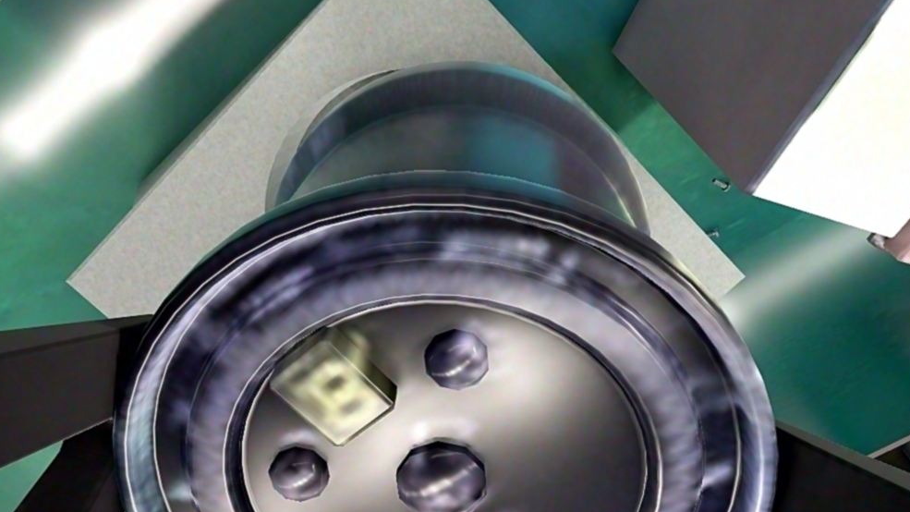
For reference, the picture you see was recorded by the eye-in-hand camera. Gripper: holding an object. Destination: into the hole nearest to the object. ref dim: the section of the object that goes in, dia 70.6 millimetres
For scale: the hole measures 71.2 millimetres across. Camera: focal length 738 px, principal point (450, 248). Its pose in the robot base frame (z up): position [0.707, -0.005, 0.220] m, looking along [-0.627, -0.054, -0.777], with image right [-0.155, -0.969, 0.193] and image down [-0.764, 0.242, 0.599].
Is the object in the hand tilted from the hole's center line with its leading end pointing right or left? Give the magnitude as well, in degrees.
right, 2 degrees
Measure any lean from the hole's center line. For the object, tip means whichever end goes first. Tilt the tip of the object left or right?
Left
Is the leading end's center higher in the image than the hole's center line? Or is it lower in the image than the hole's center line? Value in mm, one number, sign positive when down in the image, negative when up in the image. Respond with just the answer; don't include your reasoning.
-3
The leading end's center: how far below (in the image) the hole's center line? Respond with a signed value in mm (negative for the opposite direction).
-3
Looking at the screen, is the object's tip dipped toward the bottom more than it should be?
No
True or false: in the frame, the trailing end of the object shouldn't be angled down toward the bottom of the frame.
True
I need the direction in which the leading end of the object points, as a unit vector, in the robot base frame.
[-0.27, -0.19, -0.94]
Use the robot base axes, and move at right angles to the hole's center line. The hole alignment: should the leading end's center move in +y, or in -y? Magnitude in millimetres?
+y, 12 mm
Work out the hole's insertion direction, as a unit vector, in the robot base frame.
[-0.42, -0.12, -0.90]
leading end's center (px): (459, 240)
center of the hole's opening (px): (411, 219)
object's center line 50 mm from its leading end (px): (448, 384)
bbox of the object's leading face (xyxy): [284, 59, 640, 389]
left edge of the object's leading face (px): (283, 237)
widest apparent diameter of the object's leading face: 357 px
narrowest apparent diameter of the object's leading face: 328 px
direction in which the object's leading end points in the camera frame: [0.04, -0.40, 0.91]
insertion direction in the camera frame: [0.01, -0.24, 0.97]
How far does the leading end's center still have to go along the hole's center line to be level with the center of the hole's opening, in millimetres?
Unclear when looking along the axis: roughly 30 to 48 mm. A side view would help.
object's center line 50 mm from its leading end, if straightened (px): (462, 327)
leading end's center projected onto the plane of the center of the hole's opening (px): (458, 209)
